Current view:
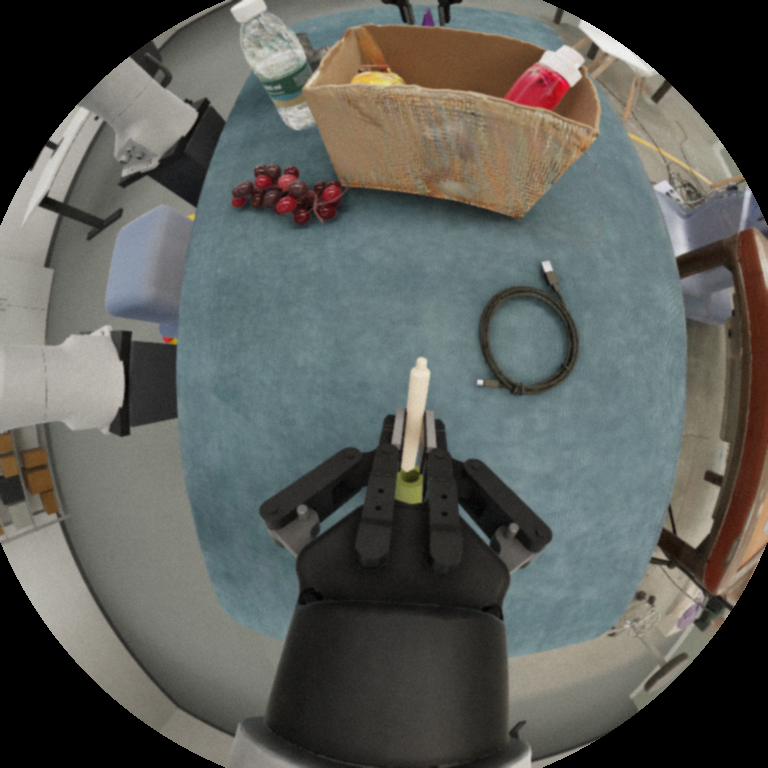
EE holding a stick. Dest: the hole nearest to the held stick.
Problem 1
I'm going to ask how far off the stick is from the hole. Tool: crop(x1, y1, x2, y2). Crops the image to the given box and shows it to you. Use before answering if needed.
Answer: crop(350, 410, 450, 510)
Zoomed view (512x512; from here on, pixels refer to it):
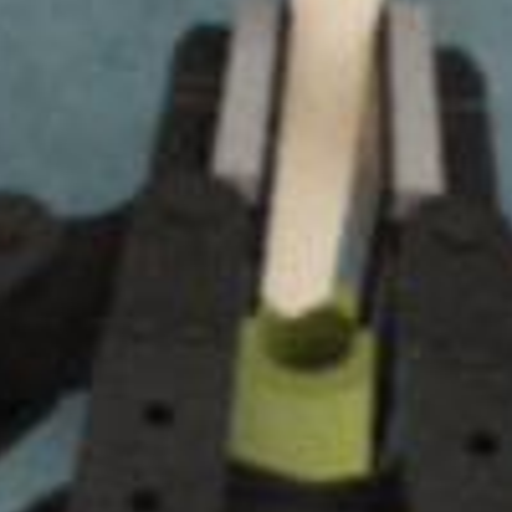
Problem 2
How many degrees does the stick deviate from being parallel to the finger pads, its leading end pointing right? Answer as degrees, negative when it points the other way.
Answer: 0
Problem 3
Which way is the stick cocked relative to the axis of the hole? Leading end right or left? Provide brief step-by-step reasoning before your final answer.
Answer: Leading end at (290, 308)
50 mm back along its center line: (325, 74)
If it were straight, that would be at (296, 42)
The difference has a component of 29.5 px right
At about 7.82 px/mm, that's 29.5 / 7.82 = 3.8 mm
Its tail end leans asin(3.8 / 50) = 4° that way, so its leading end points left
Answer: Left
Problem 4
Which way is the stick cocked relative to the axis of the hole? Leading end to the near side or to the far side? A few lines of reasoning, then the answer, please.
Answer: If it were straight, the stick would be seen about 43° from end-on
It's seen about 37° from end-on
Its tail end leans 43 - 37 = 6° to the near side, so its leading end points to the far side
Answer: Far side
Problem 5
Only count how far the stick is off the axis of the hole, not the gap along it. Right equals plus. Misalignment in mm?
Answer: -2.9 mm
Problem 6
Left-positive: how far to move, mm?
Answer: -2.9 mm
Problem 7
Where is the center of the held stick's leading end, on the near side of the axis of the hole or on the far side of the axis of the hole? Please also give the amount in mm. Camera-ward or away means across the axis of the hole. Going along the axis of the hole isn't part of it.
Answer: 3.3 mm to the near side
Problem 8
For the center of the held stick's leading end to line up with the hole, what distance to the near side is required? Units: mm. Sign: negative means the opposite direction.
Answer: -3.3
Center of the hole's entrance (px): (308, 336)
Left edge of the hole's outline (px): (258, 334)
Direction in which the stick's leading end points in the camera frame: [-0.03, 0.80, 0.60]
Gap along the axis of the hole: 9.8 mm
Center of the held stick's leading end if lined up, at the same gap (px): (309, 293)
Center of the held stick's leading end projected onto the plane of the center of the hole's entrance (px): (288, 351)
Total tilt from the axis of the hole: 8 degrees
